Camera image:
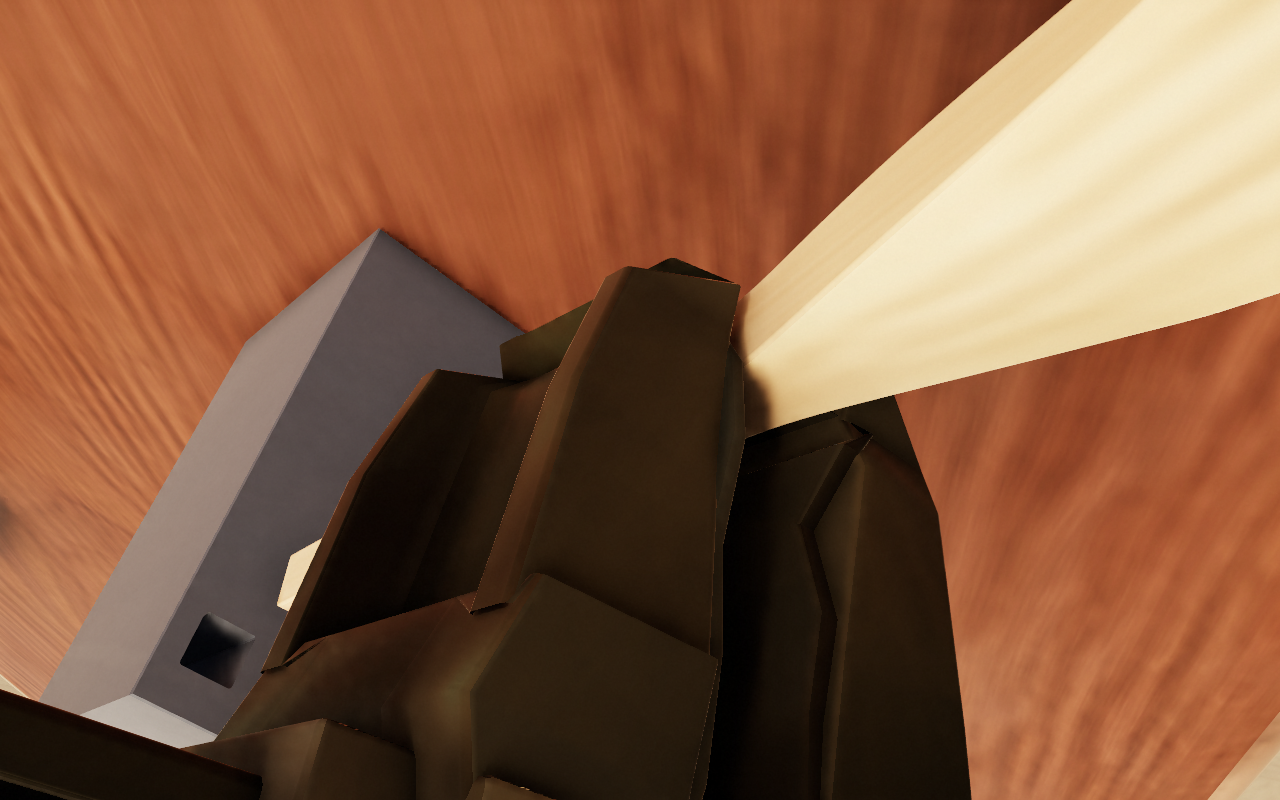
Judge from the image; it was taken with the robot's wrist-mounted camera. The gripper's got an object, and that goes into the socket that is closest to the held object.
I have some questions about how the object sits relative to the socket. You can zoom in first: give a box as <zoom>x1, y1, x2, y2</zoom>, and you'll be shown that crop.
<zoom>140, 470, 440, 770</zoom>
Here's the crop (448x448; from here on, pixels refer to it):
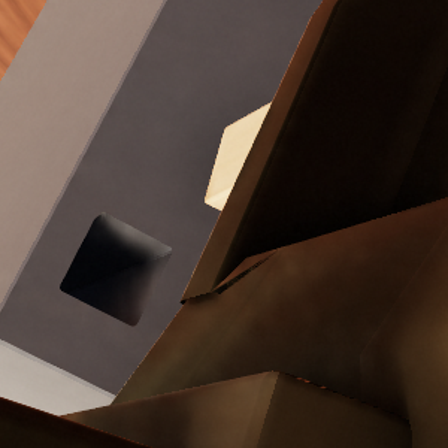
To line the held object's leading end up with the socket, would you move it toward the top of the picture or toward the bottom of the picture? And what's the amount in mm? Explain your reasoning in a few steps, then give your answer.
Leading end at [252, 180], socket at [117, 268]
Gap along the axis ≈ 26.8 mm
Pushed straight in, it lands at [109, 243]
Its miss has a component of 26.0 px toward the top of the picture
Scale that way ≈ 12.41 px/mm
Offset = 26.0 / 12.41 = 2.1 mm
Final answer: down, 2.1 mm
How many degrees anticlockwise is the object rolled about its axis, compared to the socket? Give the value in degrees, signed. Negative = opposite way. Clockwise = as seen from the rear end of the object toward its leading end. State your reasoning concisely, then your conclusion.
Across its leading end, its midline runs from [241, 219] to [263, 141]
Matched to the socket, that would run from [235, 216] to [268, 144]
So it's rolled about 9° anticlockwise
Final answer: +9
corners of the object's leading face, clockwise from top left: [223, 126], [301, 156], [281, 233], [200, 204]
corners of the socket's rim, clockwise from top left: [99, 209], [174, 249], [135, 328], [57, 289]
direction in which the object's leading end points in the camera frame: [-0.64, 0.32, 0.70]
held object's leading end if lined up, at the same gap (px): [261, 208]
